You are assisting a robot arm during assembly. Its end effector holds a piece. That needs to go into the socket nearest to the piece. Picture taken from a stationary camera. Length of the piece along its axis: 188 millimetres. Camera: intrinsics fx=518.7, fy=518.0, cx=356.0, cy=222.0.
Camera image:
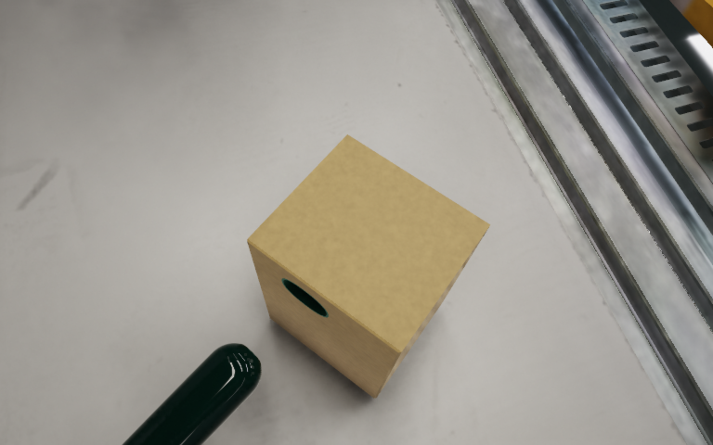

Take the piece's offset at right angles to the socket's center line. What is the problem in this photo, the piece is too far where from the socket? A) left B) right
A
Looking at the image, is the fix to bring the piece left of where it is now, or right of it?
The fix is to bring it right.
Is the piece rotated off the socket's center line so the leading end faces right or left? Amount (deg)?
right, 4°
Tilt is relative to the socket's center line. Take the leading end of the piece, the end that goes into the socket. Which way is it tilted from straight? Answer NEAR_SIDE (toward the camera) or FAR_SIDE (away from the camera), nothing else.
NEAR_SIDE
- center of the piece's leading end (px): (252, 351)
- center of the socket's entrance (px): (304, 298)
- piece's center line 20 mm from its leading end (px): (191, 413)
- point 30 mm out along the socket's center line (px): (229, 387)
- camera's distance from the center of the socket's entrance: 14.5 cm
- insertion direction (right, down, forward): [0.59, -0.70, 0.40]
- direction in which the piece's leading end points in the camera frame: [0.66, -0.66, 0.35]
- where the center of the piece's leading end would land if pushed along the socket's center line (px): (302, 292)
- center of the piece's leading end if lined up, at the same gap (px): (255, 356)
